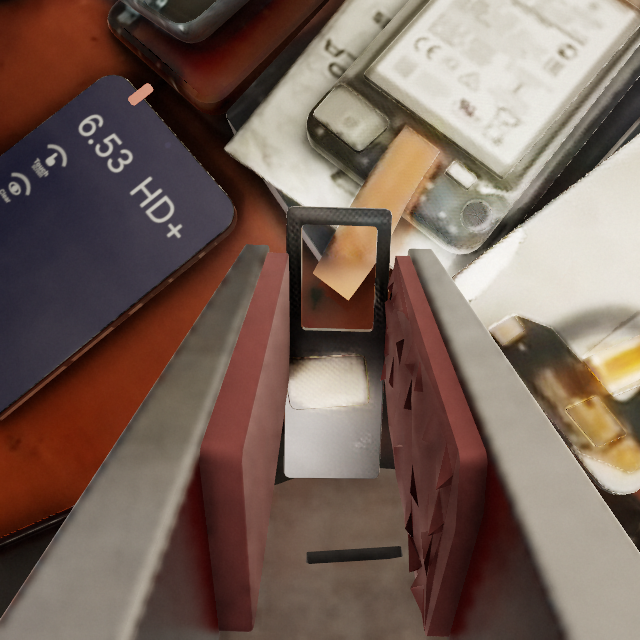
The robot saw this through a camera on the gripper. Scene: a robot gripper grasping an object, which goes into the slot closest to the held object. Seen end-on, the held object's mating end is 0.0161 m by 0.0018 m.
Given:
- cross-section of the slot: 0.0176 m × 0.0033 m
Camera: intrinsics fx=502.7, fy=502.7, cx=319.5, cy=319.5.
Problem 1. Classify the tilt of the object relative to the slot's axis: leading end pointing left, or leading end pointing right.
Left
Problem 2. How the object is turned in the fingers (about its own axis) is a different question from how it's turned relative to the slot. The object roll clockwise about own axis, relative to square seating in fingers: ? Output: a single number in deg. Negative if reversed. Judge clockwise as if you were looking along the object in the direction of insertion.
2
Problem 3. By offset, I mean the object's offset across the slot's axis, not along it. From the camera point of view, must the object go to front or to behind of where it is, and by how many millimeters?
To behind, 3.4 mm
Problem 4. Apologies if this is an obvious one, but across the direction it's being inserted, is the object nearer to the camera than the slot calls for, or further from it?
nearer
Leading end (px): [331, 477]
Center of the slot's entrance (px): [353, 554]
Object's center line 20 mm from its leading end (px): [333, 364]
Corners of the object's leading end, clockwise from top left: [284, 473], [378, 477], [379, 482], [283, 478]
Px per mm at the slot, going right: 5.5
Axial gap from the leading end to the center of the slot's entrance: 1.78 cm
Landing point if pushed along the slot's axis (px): [340, 569]
